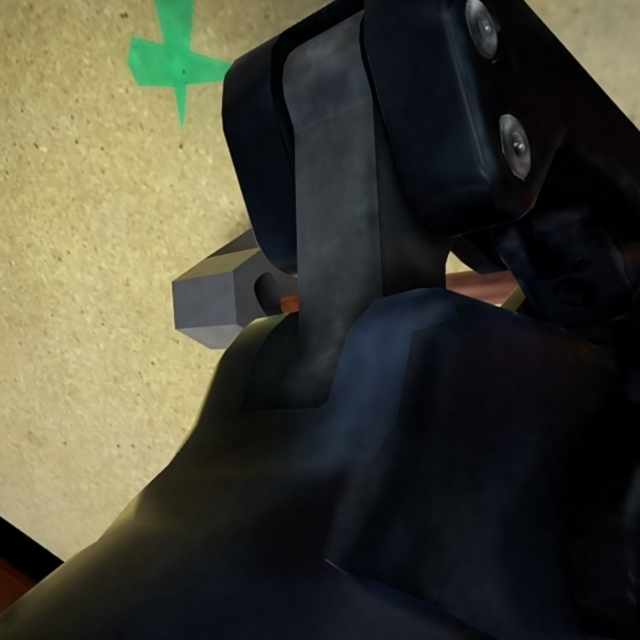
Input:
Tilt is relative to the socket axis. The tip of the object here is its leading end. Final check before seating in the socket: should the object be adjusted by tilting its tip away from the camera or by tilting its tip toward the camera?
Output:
It should be adjusted by tilting its tip 5.6° toward the camera.
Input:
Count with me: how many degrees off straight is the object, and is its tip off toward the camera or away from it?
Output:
5.6 degrees, away from the camera.
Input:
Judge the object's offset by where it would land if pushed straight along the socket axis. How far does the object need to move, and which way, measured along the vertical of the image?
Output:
5.5 mm toward the top
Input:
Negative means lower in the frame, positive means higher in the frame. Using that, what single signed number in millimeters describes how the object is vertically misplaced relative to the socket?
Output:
-5.5 mm
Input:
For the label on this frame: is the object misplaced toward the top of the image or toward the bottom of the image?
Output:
Bottom
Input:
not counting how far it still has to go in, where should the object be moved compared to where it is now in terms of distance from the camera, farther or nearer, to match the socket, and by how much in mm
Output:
nearer, 4.3 mm
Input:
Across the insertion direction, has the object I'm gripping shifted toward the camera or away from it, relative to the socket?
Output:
It has shifted away from the camera.
